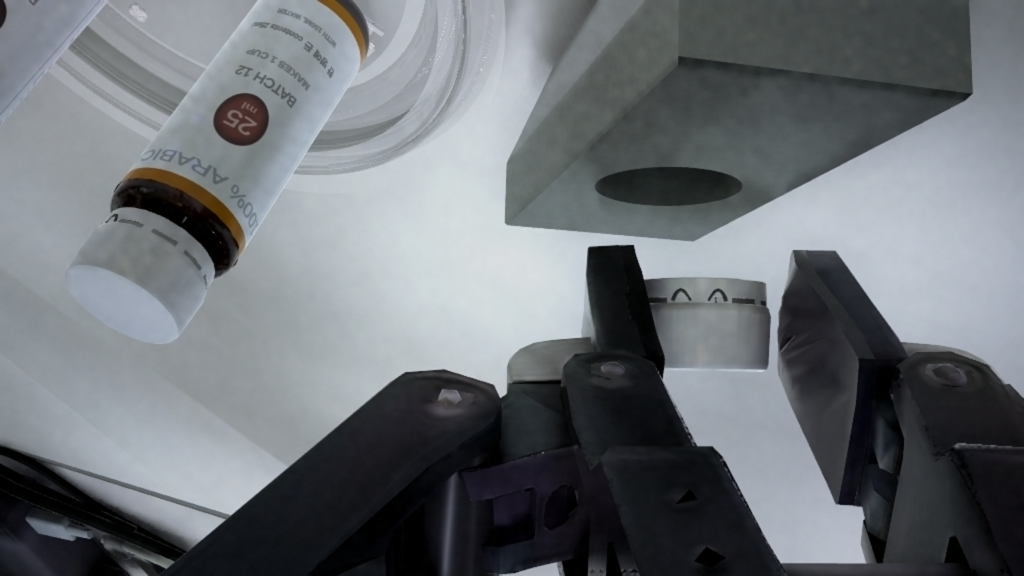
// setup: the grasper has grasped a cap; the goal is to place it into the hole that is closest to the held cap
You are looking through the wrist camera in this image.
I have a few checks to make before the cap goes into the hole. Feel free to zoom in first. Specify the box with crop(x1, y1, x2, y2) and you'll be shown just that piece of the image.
crop(520, 110, 880, 470)
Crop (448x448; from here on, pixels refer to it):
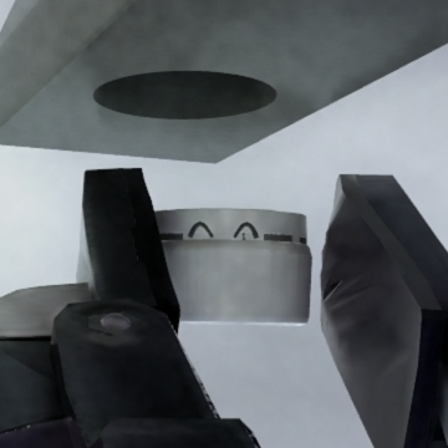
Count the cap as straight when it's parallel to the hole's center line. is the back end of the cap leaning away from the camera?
yes
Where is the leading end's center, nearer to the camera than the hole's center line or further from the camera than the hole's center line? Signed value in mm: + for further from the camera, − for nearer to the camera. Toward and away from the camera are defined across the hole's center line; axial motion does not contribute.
-0.6
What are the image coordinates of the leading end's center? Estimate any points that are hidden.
(221, 214)
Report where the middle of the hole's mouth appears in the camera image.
(184, 96)
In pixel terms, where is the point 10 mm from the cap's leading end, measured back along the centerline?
(221, 295)
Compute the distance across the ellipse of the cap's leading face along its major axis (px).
167 px
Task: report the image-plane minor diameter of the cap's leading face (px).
13 px
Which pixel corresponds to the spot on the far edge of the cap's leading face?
(220, 221)
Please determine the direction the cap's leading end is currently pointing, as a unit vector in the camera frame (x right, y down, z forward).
[0.02, -1.00, 0.07]
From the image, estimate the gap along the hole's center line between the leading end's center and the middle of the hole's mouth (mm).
15.5 mm
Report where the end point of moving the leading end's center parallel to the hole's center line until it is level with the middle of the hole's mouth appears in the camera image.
(221, 95)
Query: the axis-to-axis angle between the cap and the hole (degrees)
6 degrees
